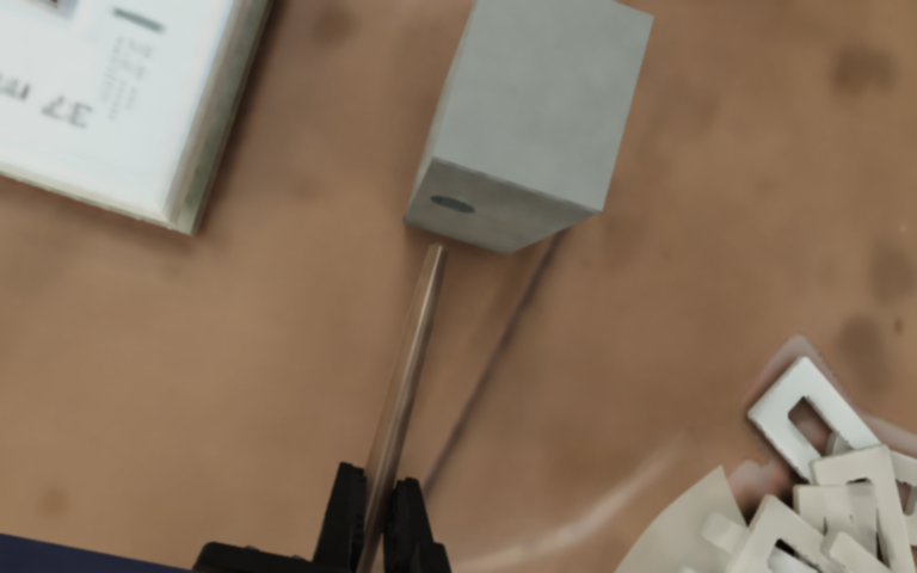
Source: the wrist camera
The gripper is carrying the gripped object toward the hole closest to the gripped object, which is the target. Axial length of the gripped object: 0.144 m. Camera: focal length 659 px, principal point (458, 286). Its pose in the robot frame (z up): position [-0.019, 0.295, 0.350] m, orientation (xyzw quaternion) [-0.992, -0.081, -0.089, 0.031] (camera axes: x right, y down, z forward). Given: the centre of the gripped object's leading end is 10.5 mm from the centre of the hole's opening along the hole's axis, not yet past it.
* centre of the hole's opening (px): (453, 204)
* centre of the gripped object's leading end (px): (441, 243)
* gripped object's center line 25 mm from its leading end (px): (417, 331)
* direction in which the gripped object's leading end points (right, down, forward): [0.25, -0.96, 0.09]
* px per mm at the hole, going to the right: 3.7
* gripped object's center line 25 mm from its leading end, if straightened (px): (415, 330)
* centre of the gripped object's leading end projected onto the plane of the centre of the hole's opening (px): (451, 207)
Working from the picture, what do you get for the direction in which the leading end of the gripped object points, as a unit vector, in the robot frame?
[0.10, 1.00, 0.00]
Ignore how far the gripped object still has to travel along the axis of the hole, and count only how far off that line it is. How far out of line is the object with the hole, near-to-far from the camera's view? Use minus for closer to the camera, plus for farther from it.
+4 mm
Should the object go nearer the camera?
Yes
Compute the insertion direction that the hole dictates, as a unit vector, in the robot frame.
[0.12, 0.99, 0.00]
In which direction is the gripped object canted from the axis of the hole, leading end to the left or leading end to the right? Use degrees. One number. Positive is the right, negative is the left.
-1
